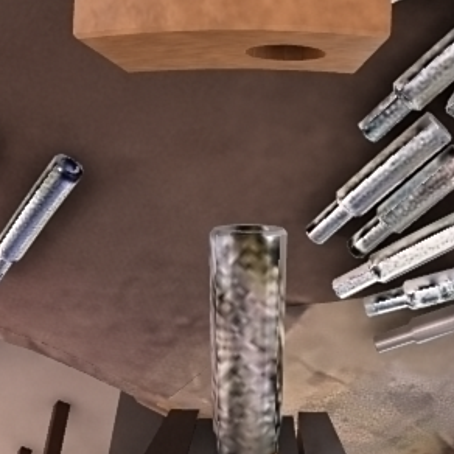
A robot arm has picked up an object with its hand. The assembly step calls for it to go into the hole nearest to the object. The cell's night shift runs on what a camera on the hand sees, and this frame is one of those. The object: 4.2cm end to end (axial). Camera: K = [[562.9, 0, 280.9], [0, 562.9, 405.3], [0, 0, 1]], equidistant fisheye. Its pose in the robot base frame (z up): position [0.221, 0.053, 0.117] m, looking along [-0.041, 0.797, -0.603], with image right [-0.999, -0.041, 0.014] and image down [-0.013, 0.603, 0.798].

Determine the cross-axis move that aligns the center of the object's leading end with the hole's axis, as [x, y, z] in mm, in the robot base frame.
[-3.8, 2.3, -4.1]
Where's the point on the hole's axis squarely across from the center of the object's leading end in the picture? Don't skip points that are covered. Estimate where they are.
x=280, y=224
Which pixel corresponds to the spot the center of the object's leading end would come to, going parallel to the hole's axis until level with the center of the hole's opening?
x=252, y=44
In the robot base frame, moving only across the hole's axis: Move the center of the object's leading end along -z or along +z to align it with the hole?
-z
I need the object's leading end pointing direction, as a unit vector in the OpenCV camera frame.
[0.02, -0.91, -0.42]
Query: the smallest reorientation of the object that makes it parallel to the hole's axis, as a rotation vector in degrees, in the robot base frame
[1, 0, 0]
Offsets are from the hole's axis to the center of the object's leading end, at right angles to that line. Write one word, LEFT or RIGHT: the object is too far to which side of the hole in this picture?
LEFT
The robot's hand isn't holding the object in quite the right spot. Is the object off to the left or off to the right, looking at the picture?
It's off to the left.
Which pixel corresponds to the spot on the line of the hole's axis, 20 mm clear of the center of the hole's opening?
x=280, y=212
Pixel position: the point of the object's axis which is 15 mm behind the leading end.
x=247, y=350
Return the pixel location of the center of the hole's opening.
x=285, y=53
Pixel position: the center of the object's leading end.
x=248, y=228
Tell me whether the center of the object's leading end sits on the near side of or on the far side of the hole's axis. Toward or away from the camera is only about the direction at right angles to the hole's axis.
near side
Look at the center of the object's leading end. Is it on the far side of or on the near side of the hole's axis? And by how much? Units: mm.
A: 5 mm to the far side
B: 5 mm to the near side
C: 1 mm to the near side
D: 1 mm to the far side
B
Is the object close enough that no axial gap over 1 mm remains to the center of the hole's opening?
no
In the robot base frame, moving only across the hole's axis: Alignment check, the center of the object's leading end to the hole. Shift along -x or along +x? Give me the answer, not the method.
-x
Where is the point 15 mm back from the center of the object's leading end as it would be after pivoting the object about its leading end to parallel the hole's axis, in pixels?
x=246, y=351
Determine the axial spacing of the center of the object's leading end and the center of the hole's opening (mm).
22 mm
